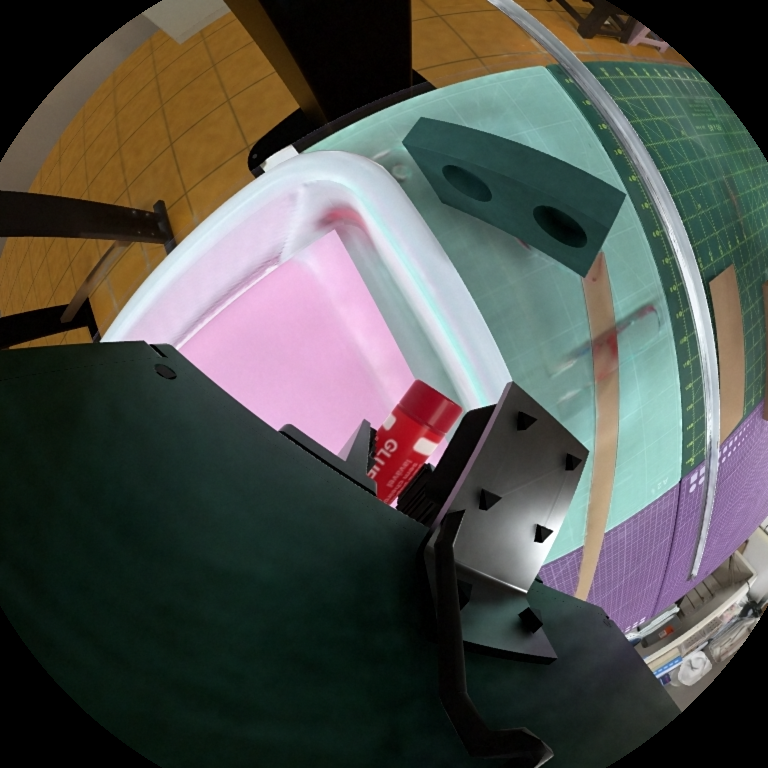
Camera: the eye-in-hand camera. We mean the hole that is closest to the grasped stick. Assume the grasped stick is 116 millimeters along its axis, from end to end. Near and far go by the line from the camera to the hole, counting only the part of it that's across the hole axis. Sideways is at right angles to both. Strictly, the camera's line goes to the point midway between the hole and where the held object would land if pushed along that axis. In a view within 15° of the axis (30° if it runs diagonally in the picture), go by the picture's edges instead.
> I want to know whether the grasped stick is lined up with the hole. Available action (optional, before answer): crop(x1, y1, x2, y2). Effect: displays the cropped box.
crop(270, 150, 680, 560)
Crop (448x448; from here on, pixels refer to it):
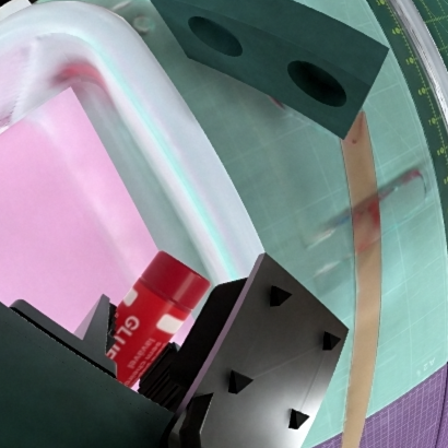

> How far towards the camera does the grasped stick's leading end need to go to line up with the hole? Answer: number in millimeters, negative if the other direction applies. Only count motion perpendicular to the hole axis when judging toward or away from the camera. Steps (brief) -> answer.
Leading end at (186, 266), hole at (316, 84)
Gap along the axis ≈ 98.4 mm
Pushed straight in, it lands at (306, 78)
Its miss has a component of 0.2 px away from the camera
Scale that way ≈ 0.94 px/mm
Offset = 0.2 / 0.94 = 0.2 mm
Final answer: 0.2

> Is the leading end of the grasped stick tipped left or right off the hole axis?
Left

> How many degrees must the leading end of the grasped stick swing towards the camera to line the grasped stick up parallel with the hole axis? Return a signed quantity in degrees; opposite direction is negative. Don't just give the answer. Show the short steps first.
If it were straight, the grasped stick would be seen about 102° from end-on
It's seen about 89° from end-on
Its rear end leans 102 - 89 = 13° towards the camera, so its leading end points away from the camera
Final answer: 13

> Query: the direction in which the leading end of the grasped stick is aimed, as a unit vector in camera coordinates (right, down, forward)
[0.55, -0.84, -0.06]

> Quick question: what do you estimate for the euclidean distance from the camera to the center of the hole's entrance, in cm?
15.6 cm

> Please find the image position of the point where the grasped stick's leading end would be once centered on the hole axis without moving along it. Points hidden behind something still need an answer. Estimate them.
(196, 273)

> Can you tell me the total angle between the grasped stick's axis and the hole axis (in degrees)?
13
